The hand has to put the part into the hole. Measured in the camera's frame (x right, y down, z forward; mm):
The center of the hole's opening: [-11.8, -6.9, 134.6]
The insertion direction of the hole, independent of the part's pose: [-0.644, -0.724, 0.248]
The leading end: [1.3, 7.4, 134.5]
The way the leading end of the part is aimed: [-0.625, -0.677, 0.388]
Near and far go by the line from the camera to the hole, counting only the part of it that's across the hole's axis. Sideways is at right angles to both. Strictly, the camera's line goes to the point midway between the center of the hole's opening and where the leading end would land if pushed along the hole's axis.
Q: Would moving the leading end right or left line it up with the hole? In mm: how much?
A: 0.4 mm left

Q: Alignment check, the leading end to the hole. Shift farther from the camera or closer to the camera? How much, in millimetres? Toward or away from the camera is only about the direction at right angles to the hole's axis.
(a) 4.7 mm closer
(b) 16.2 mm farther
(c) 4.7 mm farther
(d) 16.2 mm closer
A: a

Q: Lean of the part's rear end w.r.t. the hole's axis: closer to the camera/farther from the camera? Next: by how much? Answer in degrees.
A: 8° closer
